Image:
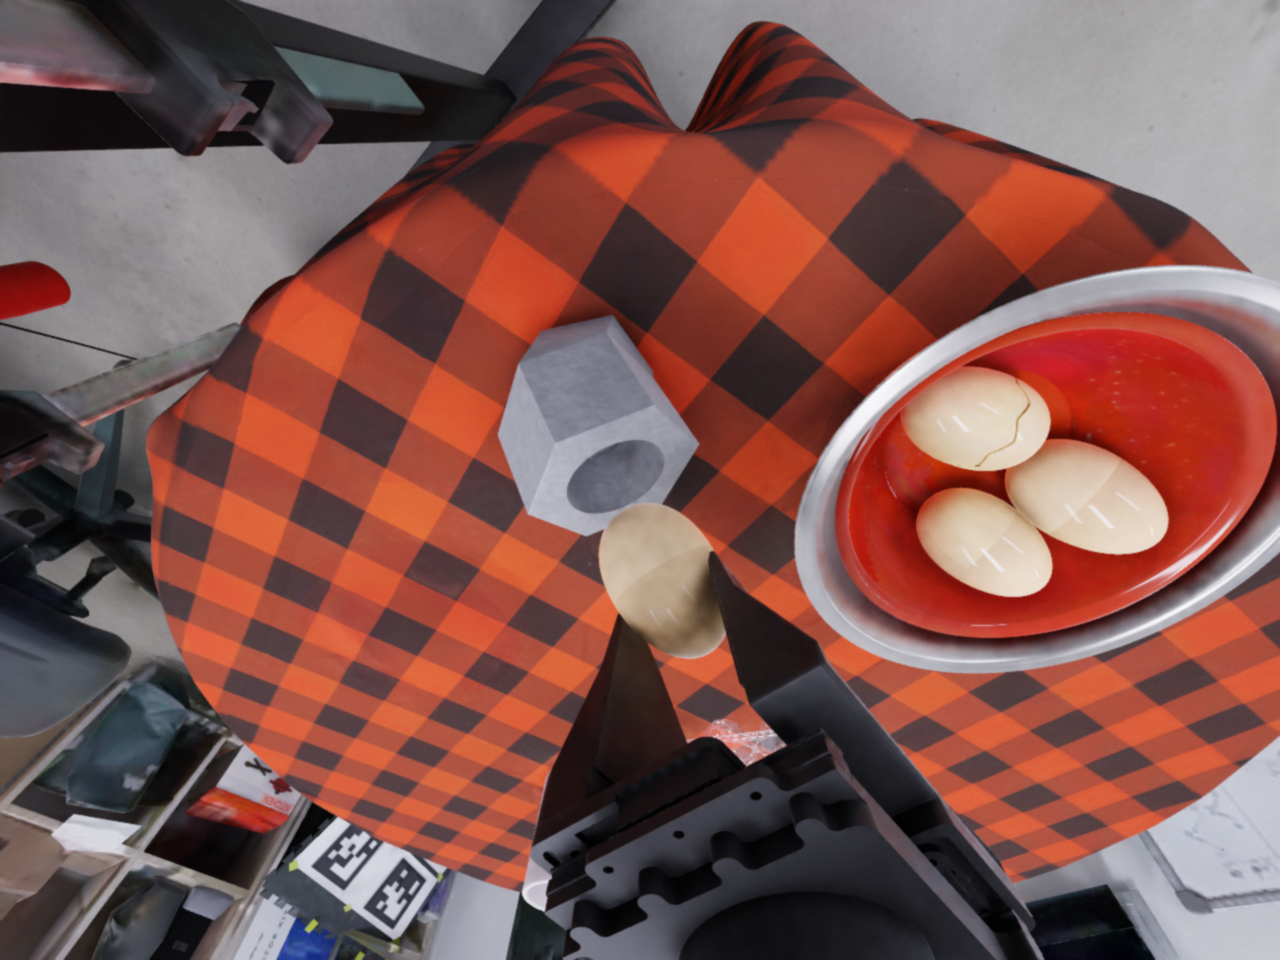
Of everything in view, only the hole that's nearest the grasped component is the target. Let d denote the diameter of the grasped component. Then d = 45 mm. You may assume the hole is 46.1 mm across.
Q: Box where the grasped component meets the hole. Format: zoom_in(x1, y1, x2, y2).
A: zoom_in(470, 370, 790, 690)
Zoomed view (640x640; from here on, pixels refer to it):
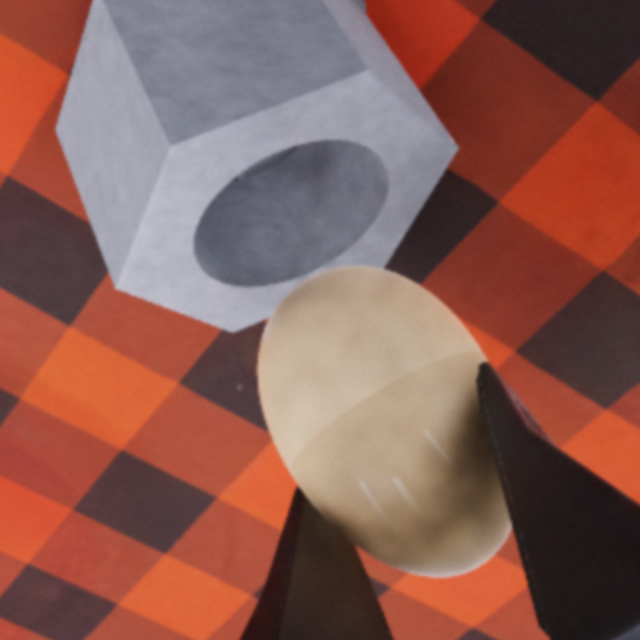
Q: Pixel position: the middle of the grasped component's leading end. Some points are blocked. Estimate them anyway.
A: (306, 284)
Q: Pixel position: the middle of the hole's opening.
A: (293, 217)
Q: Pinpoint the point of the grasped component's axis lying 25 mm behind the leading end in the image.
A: (369, 384)
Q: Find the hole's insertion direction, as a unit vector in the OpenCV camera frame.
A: [-0.41, -0.72, 0.56]
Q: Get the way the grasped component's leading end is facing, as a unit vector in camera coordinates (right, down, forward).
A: [-0.51, -0.79, 0.34]
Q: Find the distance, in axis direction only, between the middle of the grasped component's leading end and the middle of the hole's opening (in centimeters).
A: 1.62
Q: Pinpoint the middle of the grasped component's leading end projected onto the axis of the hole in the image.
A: (323, 273)
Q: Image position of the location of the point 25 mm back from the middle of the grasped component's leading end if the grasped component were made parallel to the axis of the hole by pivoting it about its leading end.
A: (356, 380)
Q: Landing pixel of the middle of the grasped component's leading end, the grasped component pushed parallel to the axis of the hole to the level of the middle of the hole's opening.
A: (277, 227)
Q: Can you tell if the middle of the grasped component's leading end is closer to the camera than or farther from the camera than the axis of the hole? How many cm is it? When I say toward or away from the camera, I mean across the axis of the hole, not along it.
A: 0.04 cm farther
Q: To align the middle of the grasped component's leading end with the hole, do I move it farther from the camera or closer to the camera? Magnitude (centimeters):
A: 0.04 cm closer
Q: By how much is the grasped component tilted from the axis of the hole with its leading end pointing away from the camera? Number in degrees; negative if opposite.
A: -14
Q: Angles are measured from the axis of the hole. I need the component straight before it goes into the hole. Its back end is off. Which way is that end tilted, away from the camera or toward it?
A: Away from the camera.
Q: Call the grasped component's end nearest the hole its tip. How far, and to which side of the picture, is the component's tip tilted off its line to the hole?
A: 4° to the left
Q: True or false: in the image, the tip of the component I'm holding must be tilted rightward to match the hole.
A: True
